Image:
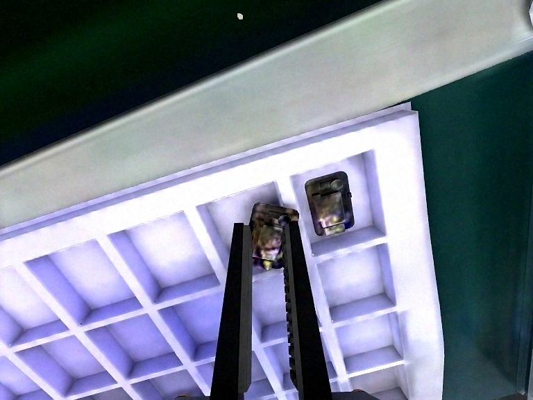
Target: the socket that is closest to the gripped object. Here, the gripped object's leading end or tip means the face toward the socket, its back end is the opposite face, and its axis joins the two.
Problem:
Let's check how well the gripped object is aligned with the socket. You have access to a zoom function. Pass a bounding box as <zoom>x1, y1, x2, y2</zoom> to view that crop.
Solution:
<zoom>140, 110, 380, 350</zoom>
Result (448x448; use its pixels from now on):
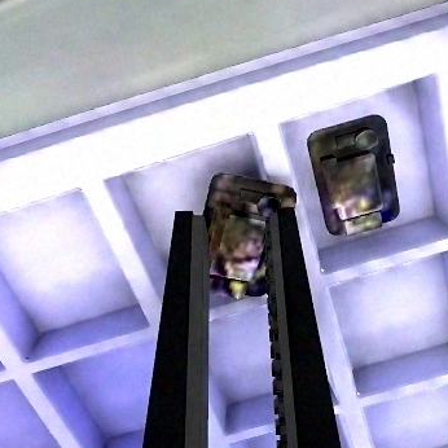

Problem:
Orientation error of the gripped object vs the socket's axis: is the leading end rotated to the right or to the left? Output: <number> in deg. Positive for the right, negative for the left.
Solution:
1

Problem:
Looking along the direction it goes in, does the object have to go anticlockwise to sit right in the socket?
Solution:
Yes

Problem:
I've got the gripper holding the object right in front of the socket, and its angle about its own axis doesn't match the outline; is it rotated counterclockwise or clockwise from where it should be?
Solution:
It's rotated 31° clockwise from where it should be.
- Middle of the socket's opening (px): (208, 234)
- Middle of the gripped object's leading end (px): (240, 236)
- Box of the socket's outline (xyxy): [102, 131, 301, 321]
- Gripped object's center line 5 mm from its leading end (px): (241, 245)
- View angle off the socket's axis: 30°
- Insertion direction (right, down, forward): [-0.05, -0.35, 0.93]
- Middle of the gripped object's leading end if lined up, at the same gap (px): (208, 240)
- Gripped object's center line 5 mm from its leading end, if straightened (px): (242, 245)
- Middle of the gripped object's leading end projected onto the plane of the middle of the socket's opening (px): (240, 230)
